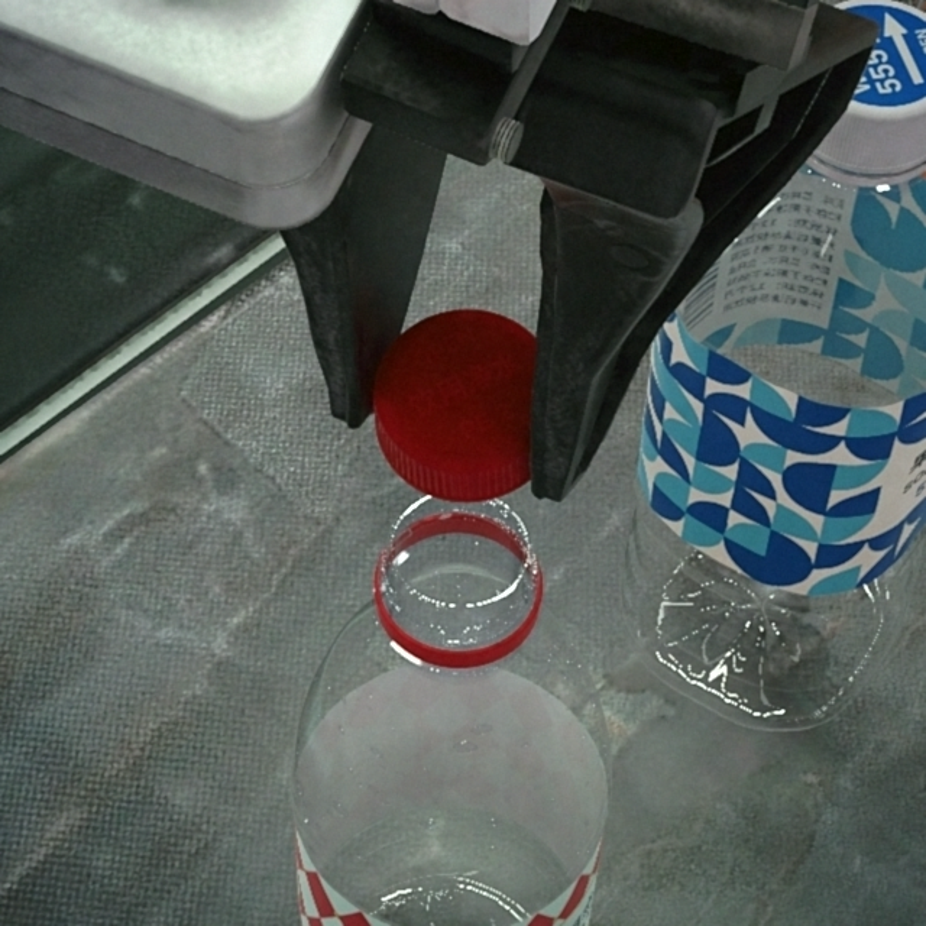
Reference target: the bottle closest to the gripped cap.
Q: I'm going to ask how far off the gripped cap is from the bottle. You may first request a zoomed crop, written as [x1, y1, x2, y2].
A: [270, 270, 670, 670]
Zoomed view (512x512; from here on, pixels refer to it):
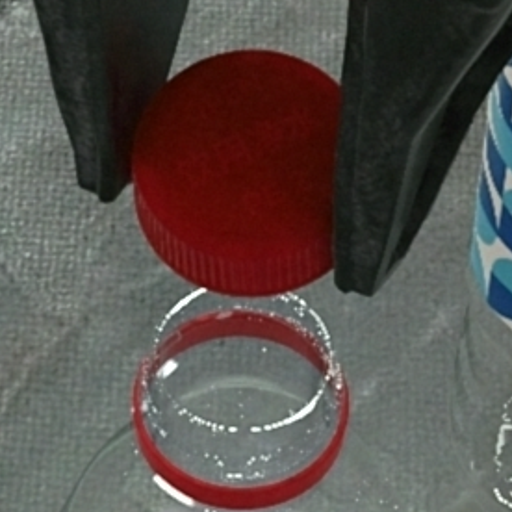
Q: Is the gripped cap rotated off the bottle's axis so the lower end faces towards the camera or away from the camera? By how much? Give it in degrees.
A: Away, 9°
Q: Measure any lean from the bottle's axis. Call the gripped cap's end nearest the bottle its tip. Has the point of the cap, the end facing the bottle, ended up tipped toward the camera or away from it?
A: Away from it
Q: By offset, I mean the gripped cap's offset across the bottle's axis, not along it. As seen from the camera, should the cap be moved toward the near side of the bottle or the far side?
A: near
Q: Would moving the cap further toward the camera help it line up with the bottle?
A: Yes
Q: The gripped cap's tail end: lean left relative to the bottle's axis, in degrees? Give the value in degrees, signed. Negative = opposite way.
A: 4
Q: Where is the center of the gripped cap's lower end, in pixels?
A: (253, 190)
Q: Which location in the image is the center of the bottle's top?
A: (243, 354)
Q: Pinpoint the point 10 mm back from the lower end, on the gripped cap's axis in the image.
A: (249, 151)
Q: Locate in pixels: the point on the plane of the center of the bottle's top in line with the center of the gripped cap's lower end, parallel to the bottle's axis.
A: (247, 344)
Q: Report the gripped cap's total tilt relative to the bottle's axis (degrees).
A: 10°
